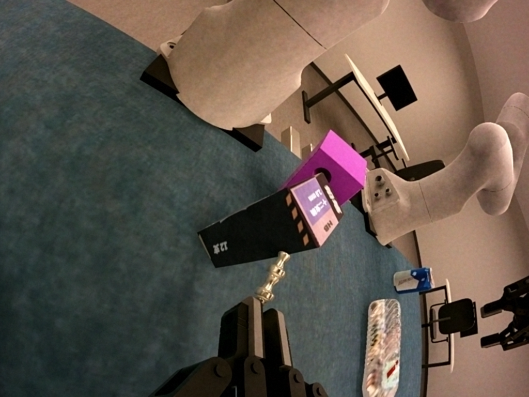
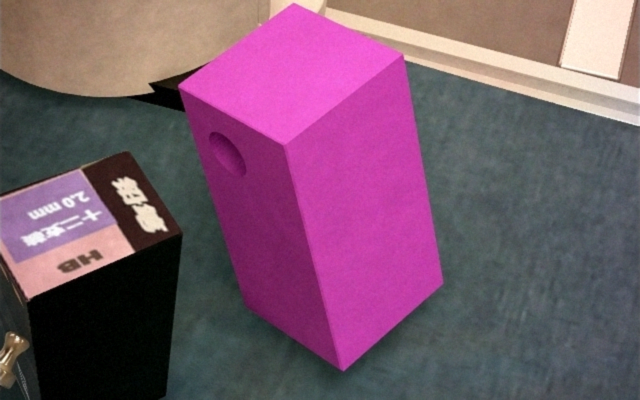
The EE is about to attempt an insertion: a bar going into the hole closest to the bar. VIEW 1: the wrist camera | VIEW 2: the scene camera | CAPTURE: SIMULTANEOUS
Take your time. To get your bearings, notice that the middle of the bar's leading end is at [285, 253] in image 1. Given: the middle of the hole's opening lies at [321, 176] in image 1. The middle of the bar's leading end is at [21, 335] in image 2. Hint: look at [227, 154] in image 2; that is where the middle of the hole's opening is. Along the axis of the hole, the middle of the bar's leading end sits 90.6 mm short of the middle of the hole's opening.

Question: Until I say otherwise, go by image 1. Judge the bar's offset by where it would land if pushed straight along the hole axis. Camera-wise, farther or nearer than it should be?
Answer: Farther
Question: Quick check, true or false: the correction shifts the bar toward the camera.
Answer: True
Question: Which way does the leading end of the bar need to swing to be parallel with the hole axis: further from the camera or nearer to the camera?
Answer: Further
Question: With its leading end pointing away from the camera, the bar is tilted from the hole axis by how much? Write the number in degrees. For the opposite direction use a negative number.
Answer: -22
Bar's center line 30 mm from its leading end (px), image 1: [263, 295]
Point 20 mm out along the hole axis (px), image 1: [316, 187]
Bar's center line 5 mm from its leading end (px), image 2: [11, 349]
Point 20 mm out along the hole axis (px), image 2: [182, 188]
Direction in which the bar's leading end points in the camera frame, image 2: [0.51, -0.83, 0.23]
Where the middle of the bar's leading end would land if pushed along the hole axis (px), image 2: [235, 171]
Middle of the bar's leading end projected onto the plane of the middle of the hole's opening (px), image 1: [319, 182]
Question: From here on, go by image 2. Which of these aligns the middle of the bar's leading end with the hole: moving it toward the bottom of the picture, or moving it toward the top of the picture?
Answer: Up
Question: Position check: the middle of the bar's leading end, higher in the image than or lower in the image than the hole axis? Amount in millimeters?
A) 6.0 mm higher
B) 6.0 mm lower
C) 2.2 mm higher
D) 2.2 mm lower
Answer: B
